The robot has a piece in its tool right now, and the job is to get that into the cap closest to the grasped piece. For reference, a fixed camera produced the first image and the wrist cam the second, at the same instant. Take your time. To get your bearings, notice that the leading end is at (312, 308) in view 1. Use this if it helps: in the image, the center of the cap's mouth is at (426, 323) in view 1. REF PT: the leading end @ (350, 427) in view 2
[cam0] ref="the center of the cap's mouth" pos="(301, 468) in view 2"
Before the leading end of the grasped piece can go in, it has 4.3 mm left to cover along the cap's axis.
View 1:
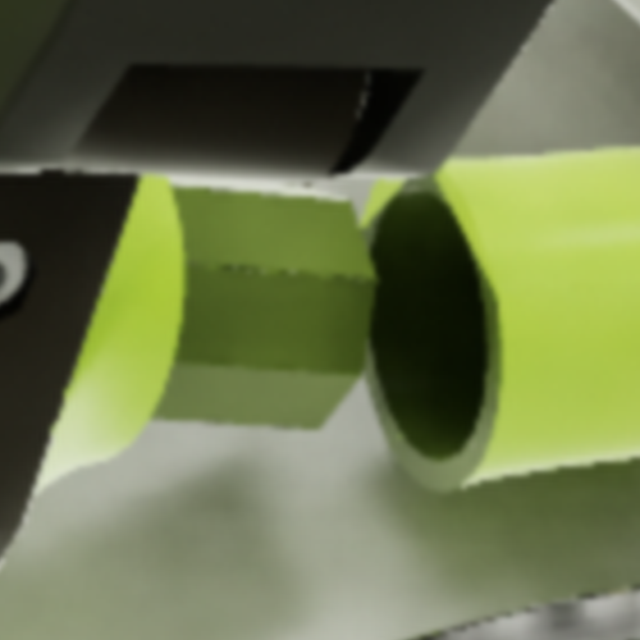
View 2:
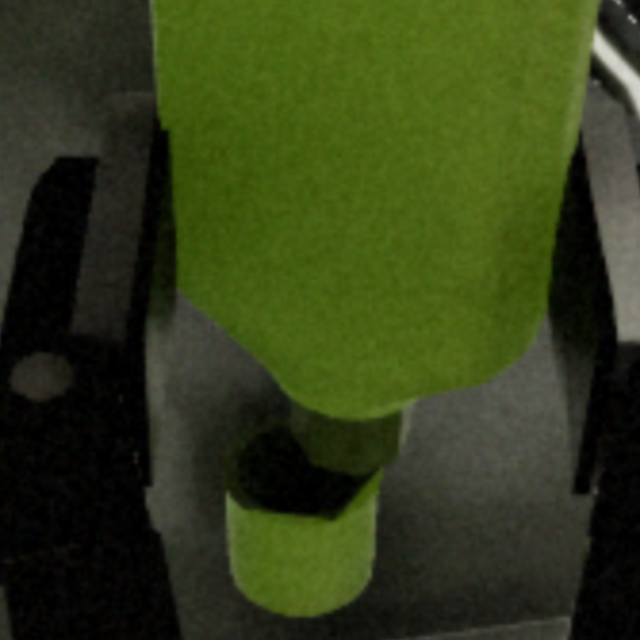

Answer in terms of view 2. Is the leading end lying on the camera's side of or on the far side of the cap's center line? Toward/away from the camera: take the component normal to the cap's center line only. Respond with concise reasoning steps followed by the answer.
View 2: leading end at (350, 427), cap at (301, 468)
View 1: leading end at (312, 308), cap at (426, 323)
Let g be the gap along the axis, d the offset away from view 2's camera, and s the offset to the right in view 2
s ≈ 5.9 mm
In view 2 it looks 5.0 mm out along the axis: 0.73 g + 0.68 d - 0.01 s = 5.0
In view 1 it looks -1.6 mm across the axis (down is positive): 0.77 d - 0.64 s = -1.6
Solving: g = 4.3 mm, d = 2.8 mm
=> Far side

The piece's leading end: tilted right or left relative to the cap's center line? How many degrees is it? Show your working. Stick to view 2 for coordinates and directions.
Leading end at (350, 427)
50 mm back along its center line: (364, 128)
If it were straight, that would be at (357, 71)
The difference has a component of 6.5 px right
At about 9.67 px/mm, that's 6.5 / 9.67 = 0.7 mm
Its rear end leans asin(0.7 / 50) = 1° that way, so its leading end points left
=> 1° left

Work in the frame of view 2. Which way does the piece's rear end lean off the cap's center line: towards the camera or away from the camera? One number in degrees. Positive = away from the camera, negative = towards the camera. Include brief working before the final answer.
Leading end at (350, 427)
50 mm back along its center line: (364, 128)
If it were straight, that would be at (357, 71)
The difference has a component of 49.0 px towards the camera
At about 5.08 px/mm, that's 49.0 / 5.08 = 9.6 mm
Its rear end leans asin(9.6 / 50) = 11° that way, so its leading end points away from the camera
=> -11
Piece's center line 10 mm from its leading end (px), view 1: (163, 296)
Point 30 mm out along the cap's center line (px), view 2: (300, 271)
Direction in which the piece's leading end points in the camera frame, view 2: [-0.01, 0.68, 0.73]
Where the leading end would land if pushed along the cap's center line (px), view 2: (350, 453)
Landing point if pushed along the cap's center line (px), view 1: (377, 301)

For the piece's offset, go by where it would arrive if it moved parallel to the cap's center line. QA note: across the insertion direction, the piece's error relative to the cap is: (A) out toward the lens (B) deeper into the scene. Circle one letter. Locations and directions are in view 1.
B
